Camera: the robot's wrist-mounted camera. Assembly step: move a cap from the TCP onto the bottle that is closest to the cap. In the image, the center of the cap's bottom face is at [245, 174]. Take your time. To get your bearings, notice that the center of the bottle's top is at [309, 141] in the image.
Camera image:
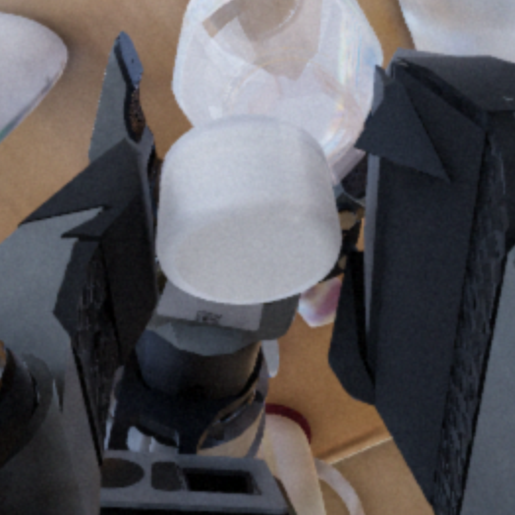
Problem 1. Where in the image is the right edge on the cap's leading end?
[326, 161]
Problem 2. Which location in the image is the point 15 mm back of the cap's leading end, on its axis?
[249, 247]
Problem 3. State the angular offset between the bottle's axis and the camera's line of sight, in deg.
29°
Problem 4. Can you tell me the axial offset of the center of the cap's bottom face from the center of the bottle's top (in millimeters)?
10.7 mm
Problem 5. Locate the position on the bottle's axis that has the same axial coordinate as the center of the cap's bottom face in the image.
[318, 169]
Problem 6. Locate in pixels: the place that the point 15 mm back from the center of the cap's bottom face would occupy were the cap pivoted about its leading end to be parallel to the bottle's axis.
[248, 226]
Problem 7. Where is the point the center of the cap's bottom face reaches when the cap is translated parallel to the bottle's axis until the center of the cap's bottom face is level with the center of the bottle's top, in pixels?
[243, 146]
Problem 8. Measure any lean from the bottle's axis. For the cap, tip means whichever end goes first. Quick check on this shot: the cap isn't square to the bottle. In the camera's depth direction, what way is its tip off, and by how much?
Toward the camera, 17°
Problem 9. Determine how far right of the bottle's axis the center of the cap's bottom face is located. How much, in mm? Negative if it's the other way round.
-13.3
